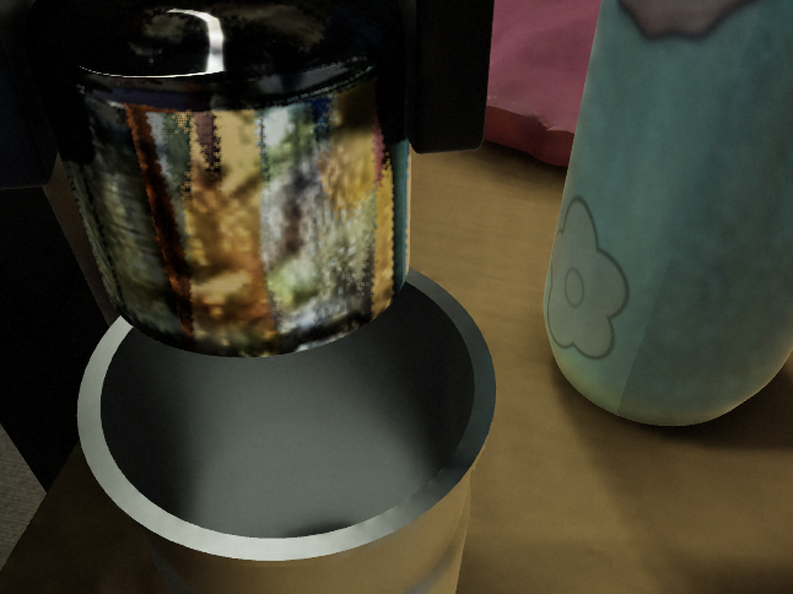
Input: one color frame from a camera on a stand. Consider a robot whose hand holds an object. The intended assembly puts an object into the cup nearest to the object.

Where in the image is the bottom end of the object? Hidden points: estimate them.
(260, 262)
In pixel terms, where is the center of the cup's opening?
(291, 380)
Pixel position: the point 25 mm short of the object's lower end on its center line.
(226, 53)
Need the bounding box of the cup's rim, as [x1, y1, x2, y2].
[101, 258, 474, 541]
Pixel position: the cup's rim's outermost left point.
(100, 410)
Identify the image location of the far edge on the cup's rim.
(268, 260)
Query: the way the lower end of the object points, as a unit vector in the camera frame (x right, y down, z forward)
[-0.01, 0.65, 0.76]
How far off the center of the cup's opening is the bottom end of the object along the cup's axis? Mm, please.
16.9 mm
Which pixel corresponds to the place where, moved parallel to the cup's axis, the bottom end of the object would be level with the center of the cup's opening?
(278, 354)
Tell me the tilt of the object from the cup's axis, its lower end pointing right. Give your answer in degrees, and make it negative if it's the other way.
-1
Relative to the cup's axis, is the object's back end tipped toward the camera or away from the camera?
Away
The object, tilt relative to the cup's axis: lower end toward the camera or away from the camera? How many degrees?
Toward, 6°
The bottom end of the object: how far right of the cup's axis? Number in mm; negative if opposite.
-1.1
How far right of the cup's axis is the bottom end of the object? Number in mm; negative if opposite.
-1.1
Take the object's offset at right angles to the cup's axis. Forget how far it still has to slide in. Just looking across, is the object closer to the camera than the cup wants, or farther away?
farther away
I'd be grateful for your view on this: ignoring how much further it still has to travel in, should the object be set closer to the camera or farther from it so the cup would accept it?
closer
